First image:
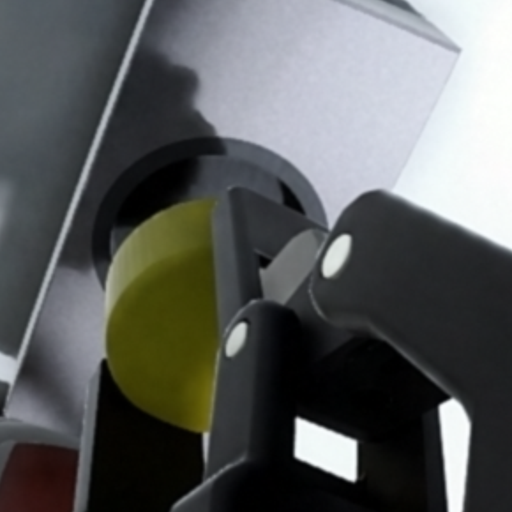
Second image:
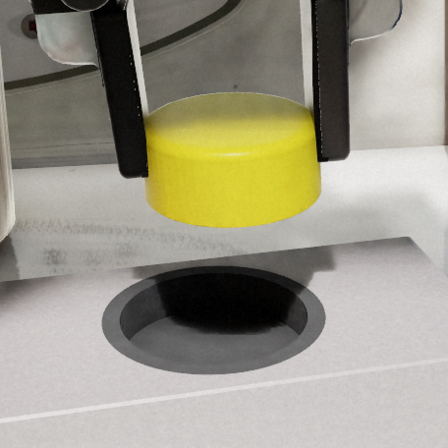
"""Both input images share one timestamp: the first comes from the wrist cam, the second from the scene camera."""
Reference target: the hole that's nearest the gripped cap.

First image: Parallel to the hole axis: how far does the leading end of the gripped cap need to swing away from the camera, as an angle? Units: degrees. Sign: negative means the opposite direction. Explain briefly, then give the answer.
Leading end at [214, 294]
10 mm back along its center line: [217, 325]
If it were straight, that would be at [216, 323]
The difference has a component of 1.7 px further from the camera
At about 4.8 px/mm, that's 1.7 / 4.8 = 0.4 mm
Its rear end leans asin(0.4 / 10) = 2° that way, so its leading end points nearer to the camera
Answer: 2
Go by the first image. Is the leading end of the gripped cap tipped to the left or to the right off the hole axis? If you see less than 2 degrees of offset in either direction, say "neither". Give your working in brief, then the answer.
Leading end at [214, 294]
10 mm back along its center line: [217, 325]
If it were straight, that would be at [216, 323]
The difference has a component of 1.1 px to the right
At about 5.75 px/mm, that's 1.1 / 5.75 = 0.2 mm
Its rear end leans asin(0.2 / 10) = 1° that way, so its leading end points to the left
Answer: neither
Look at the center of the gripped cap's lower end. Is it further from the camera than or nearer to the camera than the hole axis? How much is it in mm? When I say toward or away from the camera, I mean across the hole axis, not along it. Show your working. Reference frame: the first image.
The first image: leading end at [214, 294], hole at [211, 249]
The second image: leading end at [233, 189], hole at [213, 315]
Let g be the gap along the axis, d the offset away from the first image's camera, and s the offset to the right in the first image
s ≈ -0.2 mm
In the first image it looks 8.3 mm out along the axis: 0.47 g + 0.88 d = 8.3
In the second image it looks 27.9 mm out along the axis: 0.88 g - 0.29 d - 0.38 s = 27.9
Solving: g = 29.5 mm, d = -6.3 mm
Answer: Nearer, 6.3 mm
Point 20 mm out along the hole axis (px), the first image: [215, 297]
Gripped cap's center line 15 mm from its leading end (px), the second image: [230, 127]
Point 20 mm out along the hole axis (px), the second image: [211, 236]
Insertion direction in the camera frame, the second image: [0.01, 0.92, 0.39]
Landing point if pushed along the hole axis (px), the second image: [235, 306]
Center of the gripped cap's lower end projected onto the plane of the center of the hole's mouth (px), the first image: [208, 222]
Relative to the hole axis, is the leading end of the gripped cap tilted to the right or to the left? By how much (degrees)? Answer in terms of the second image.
Right, 1 degree
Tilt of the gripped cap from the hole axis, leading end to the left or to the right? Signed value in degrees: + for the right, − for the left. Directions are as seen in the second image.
1
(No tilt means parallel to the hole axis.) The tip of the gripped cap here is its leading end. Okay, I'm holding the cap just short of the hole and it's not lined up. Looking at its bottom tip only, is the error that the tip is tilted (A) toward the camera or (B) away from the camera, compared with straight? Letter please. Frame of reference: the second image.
B
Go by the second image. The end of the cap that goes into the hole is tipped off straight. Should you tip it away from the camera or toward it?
toward
